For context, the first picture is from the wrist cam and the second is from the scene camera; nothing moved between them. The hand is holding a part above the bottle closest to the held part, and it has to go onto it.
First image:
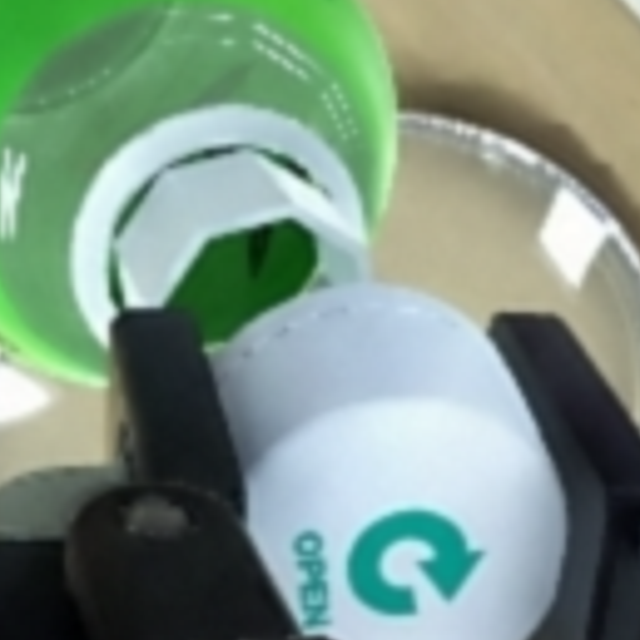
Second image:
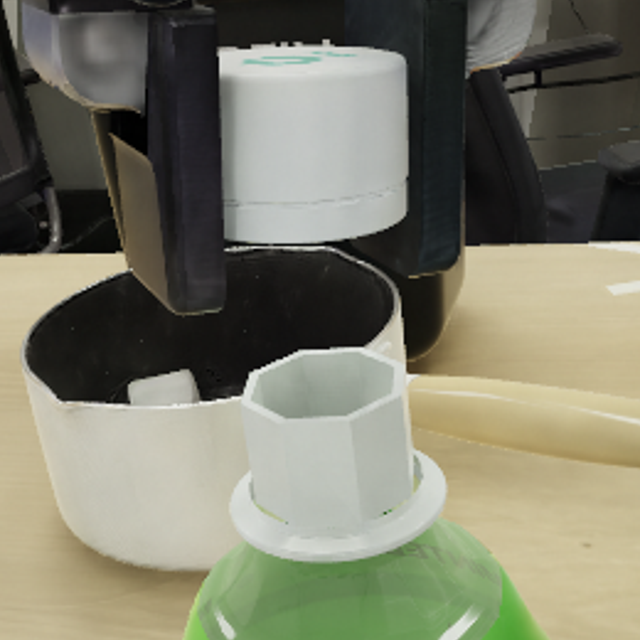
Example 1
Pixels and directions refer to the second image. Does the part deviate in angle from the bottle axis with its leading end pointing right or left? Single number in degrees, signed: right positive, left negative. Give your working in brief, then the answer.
Leading end at [295, 216]
20 mm back along its center line: [291, 63]
If it were straight, that would be at [276, 67]
The difference has a component of 14.9 px right
At about 7.83 px/mm, that's 14.9 / 7.83 = 1.9 mm
Its back end leans asin(1.9 / 20) = 5° that way, so its leading end points left
Answer: -5

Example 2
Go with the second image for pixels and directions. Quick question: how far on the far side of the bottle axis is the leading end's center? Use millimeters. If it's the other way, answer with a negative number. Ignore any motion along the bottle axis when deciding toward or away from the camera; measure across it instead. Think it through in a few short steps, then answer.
The second image: leading end at [295, 216], bottle at [322, 383]
The first image: leading end at [350, 436], bottle at [266, 320]
Let g be the gap along the axis, d the offset away from the second image's camera, and s the offset to the right in the second image
s ≈ -0.9 mm
In the second image it looks 22.7 mm out along the axis: 0.89 g + 0.45 d = 22.7
In the first image it looks 0.5 mm across the axis (right is positive): -0.84 d - 0.54 s = 0.5
Solving: g = 25.5 mm, d = 0.0 mm
Answer: 0.0

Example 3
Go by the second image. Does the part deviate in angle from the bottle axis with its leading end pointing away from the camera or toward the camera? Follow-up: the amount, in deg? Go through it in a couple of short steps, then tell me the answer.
Leading end at [295, 216]
20 mm back along its center line: [291, 63]
If it were straight, that would be at [276, 67]
The difference has a component of 3.0 px away from the camera
At about 1.66 px/mm, that's 3.0 / 1.66 = 1.8 mm
Its back end leans asin(1.8 / 20) = 5° that way, so its leading end points toward the camera
Answer: toward, 5°
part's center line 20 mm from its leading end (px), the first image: [393, 560]
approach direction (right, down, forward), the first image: [-0.13, -0.46, 0.88]
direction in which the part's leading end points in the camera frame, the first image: [0.00, -0.50, 0.86]
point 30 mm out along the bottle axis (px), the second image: [298, 182]
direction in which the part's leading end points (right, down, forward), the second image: [0.04, 0.93, 0.36]
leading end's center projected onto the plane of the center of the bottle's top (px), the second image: [316, 384]
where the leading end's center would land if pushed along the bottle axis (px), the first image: [274, 322]

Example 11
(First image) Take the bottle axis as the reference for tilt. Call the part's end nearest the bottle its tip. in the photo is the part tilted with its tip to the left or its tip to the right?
right

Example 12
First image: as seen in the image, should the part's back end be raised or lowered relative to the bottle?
it should be raised.
